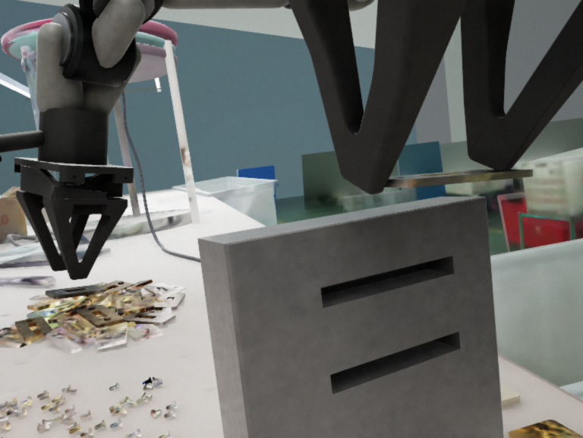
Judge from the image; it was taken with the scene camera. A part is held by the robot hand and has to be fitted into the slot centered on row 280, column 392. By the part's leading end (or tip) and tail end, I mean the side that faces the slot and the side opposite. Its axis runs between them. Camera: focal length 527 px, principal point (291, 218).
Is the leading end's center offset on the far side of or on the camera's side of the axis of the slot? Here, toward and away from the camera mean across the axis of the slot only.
far side
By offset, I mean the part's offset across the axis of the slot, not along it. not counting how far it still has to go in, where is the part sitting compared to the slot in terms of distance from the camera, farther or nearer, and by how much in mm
farther, 1 mm
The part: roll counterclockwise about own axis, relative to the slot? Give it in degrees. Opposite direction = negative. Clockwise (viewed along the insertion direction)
-3
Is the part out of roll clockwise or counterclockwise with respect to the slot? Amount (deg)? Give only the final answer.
3 degrees clockwise
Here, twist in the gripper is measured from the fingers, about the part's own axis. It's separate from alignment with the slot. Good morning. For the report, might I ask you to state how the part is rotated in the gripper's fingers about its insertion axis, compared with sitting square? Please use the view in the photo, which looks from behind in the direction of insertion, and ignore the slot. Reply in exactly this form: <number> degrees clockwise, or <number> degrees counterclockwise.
4 degrees clockwise
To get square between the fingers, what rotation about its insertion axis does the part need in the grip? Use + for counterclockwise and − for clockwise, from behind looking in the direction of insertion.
4°
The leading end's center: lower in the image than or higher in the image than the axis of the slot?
higher
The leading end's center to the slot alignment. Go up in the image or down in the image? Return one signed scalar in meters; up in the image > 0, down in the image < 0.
-0.031
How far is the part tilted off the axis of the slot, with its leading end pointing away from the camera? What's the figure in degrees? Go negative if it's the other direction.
-1
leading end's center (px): (420, 177)
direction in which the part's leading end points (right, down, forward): [-0.49, -0.07, 0.87]
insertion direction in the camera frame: [-0.47, -0.04, 0.88]
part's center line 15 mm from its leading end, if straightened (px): (459, 175)
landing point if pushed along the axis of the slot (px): (404, 178)
